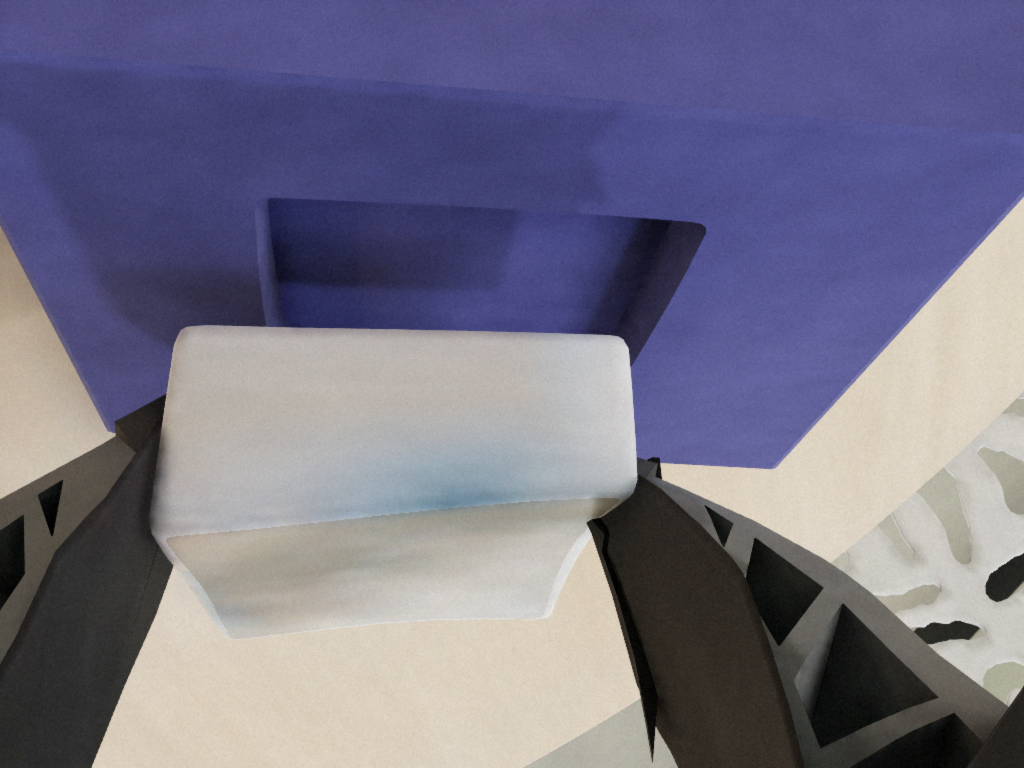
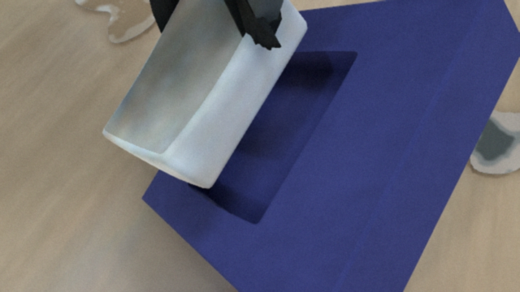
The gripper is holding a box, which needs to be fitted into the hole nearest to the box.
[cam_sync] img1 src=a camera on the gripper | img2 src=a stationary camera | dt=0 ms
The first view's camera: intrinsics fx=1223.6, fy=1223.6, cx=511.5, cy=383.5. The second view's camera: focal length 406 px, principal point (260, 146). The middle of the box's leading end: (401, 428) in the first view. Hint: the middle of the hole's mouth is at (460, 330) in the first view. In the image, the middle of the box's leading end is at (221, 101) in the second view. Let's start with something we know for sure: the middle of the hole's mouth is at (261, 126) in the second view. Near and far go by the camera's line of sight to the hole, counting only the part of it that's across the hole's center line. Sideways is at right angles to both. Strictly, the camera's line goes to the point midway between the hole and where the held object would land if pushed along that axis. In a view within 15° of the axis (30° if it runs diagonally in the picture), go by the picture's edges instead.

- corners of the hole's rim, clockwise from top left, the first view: (244, 188), (710, 223), (608, 427), (279, 408)
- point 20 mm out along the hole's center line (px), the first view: (455, 465)
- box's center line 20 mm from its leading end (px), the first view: (396, 573)
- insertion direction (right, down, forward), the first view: [0.02, -0.92, 0.40]
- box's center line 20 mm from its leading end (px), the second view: (178, 67)
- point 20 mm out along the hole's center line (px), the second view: (221, 96)
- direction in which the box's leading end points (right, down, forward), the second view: [0.66, 0.48, 0.58]
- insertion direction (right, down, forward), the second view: [0.67, 0.47, 0.57]
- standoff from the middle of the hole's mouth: 15 mm
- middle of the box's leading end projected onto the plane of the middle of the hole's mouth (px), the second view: (251, 122)
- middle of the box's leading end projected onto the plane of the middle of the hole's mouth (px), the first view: (407, 326)
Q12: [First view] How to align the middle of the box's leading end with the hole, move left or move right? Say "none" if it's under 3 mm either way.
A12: right
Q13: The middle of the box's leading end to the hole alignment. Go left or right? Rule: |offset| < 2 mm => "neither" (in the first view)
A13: right
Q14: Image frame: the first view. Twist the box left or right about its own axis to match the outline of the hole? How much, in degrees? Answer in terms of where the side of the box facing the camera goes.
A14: right, 1°
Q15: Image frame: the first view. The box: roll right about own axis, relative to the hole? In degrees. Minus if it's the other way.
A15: -1
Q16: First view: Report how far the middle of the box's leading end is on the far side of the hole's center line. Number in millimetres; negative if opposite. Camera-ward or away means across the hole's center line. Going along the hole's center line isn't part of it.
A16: 0
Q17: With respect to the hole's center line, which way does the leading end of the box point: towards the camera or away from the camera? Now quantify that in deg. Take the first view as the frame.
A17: away, 1°
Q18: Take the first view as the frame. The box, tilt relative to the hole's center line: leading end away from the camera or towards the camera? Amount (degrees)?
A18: away, 1°
